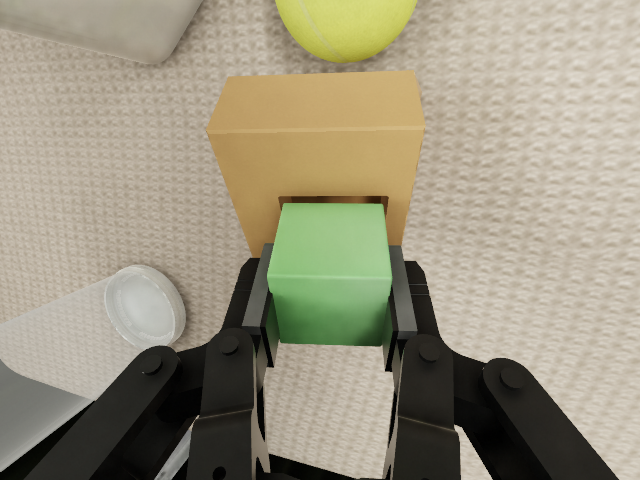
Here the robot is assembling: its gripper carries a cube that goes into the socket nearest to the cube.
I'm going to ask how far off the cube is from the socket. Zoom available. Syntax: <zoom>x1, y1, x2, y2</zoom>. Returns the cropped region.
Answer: <zoom>240, 140, 460, 360</zoom>
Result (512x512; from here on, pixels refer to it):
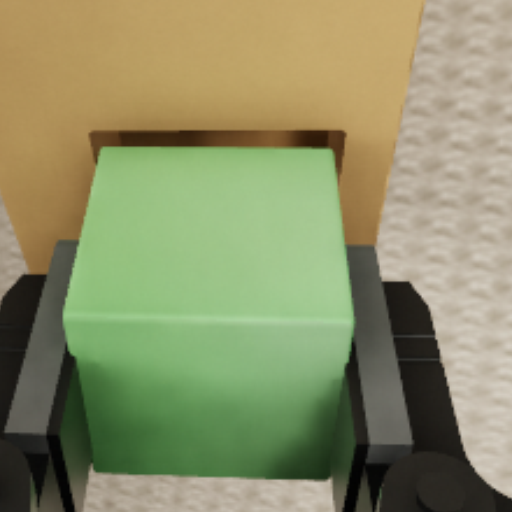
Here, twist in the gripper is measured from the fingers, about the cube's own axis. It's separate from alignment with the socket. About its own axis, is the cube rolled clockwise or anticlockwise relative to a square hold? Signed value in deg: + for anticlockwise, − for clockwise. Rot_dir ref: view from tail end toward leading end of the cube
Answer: +0.5
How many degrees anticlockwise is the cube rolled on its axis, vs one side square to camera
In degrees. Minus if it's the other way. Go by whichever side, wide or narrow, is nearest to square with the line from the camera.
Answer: +2.4
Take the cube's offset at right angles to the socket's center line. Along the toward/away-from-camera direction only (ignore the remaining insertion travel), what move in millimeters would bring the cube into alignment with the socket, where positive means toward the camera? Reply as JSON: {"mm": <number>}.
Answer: {"mm": -4.1}
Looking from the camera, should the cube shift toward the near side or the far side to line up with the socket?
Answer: Far side
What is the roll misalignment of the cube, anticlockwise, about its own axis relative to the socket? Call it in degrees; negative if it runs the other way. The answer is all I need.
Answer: -1.0
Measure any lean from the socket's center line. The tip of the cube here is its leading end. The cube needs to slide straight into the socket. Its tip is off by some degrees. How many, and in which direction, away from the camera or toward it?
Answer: 10.1 degrees, away from the camera.
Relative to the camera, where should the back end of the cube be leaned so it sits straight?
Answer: Away from the camera
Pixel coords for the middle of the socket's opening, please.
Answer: (219, 212)
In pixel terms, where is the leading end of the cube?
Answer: (216, 231)
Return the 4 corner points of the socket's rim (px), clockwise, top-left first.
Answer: (87, 131), (346, 129), (327, 279), (119, 276)
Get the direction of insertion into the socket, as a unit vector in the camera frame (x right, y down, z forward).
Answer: [0.05, -0.79, 0.61]
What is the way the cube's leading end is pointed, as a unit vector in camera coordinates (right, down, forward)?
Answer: [0.06, -0.67, 0.74]
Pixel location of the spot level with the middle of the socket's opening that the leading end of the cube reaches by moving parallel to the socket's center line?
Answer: (218, 197)
